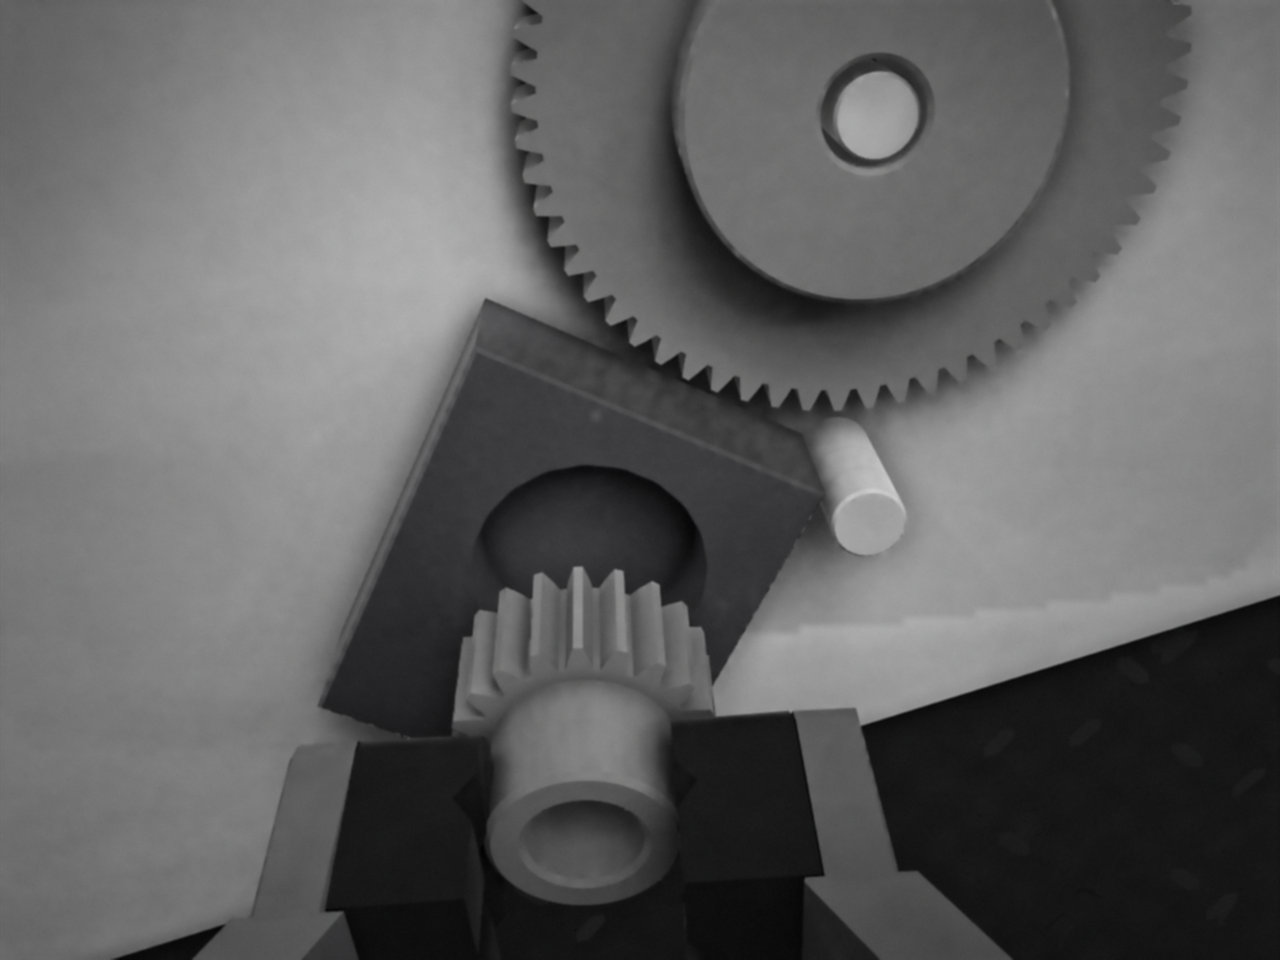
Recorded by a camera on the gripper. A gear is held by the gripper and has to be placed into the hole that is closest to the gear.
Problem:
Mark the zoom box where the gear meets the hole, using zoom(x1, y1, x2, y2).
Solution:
zoom(300, 280, 910, 890)
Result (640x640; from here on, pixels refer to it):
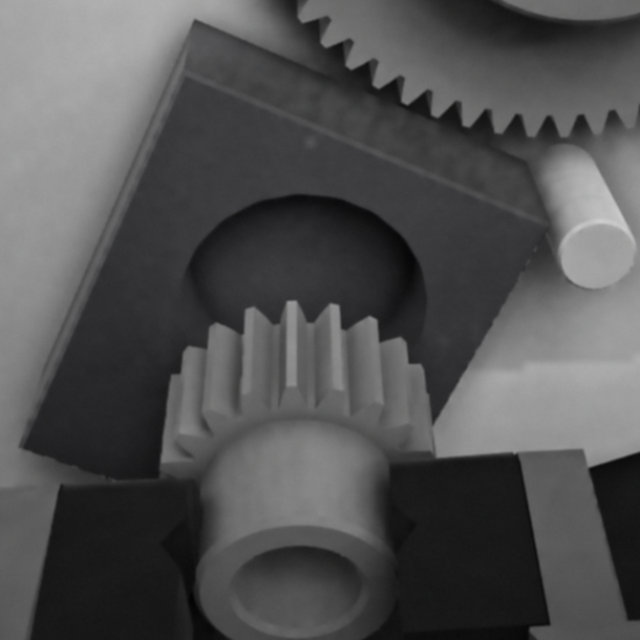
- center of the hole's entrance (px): [303, 306]
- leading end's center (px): [298, 402]
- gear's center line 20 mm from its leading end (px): [298, 587]
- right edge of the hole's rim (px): [427, 304]
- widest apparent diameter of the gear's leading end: 261 px
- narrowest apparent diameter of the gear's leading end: 192 px
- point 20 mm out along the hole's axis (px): [305, 423]
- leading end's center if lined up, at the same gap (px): [305, 401]
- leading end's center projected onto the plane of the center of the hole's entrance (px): [297, 307]
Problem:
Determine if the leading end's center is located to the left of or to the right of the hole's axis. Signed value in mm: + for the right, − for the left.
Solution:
-1
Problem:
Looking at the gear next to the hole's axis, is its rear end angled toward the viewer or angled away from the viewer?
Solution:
away
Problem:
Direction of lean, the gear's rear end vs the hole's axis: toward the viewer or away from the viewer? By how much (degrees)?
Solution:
away, 9°
